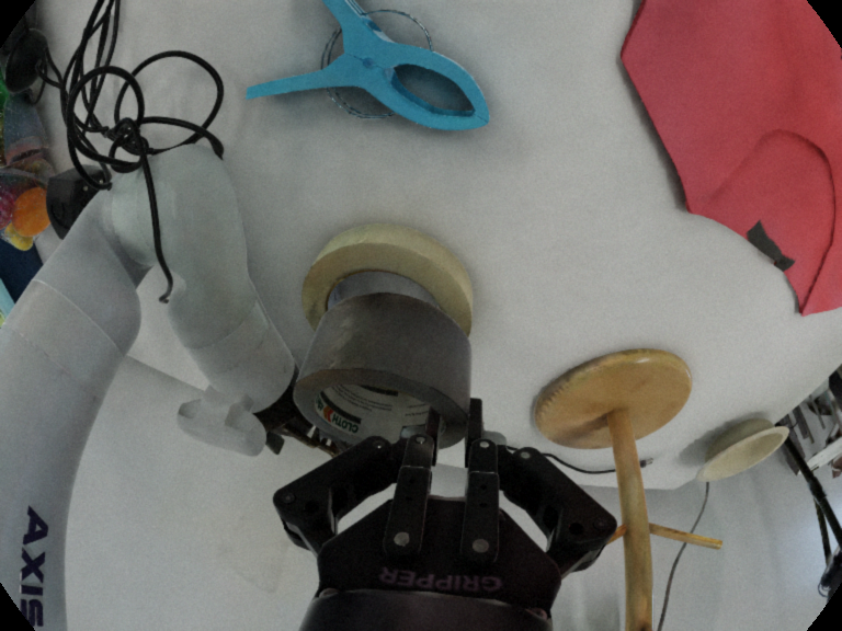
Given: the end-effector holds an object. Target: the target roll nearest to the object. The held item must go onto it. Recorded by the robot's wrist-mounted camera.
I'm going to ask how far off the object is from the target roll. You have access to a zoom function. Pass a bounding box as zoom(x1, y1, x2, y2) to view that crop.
zoom(240, 150, 580, 490)
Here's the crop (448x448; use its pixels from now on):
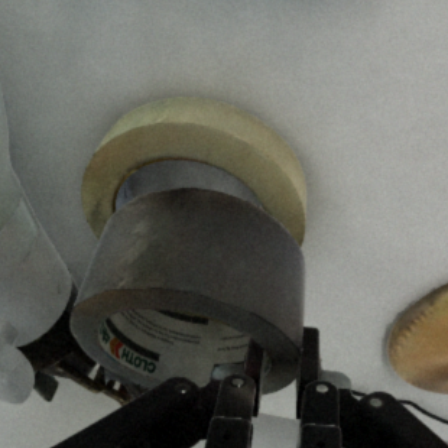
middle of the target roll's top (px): (189, 223)
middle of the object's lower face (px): (201, 264)
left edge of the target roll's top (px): (79, 191)
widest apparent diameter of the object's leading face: 207 px
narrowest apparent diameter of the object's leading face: 127 px
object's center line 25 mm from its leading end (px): (192, 307)
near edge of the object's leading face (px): (225, 192)
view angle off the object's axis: 53 deg
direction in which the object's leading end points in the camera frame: [0.12, -0.72, 0.68]
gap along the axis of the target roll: 15.9 mm
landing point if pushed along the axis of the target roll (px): (207, 241)
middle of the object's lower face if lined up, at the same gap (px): (181, 246)

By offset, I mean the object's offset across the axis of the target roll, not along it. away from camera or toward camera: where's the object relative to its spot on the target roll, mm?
away from camera, 8.7 mm

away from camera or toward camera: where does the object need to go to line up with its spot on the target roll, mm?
toward camera, 8.7 mm

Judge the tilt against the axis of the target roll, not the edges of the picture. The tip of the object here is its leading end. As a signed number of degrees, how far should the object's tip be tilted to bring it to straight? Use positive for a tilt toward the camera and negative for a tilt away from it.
-3°

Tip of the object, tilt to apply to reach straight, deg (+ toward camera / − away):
-3°
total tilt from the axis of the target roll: 4 deg
